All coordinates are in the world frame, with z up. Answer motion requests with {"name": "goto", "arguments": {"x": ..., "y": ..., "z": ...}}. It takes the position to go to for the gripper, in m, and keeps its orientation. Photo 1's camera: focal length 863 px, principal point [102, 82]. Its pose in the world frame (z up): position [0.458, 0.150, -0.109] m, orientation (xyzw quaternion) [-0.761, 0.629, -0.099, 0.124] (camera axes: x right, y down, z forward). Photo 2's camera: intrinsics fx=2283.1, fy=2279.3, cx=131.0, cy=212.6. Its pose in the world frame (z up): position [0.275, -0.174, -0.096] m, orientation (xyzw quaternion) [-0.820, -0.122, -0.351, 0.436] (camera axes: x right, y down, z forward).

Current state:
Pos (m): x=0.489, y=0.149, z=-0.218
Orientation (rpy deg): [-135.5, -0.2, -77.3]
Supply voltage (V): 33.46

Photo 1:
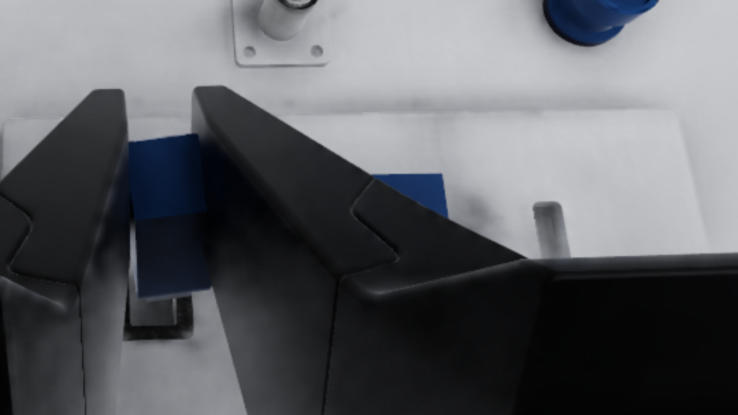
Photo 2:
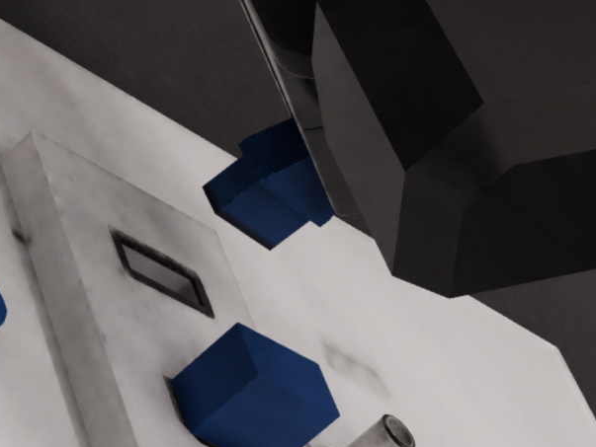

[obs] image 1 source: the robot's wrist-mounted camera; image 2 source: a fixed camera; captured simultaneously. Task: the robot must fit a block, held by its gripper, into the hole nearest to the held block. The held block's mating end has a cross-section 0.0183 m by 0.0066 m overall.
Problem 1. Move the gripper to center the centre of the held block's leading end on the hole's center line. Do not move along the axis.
{"name": "goto", "arguments": {"x": 0.487, "y": 0.149, "z": -0.218}}

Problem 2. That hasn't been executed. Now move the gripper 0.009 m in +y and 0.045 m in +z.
{"name": "goto", "arguments": {"x": 0.489, "y": 0.158, "z": -0.173}}
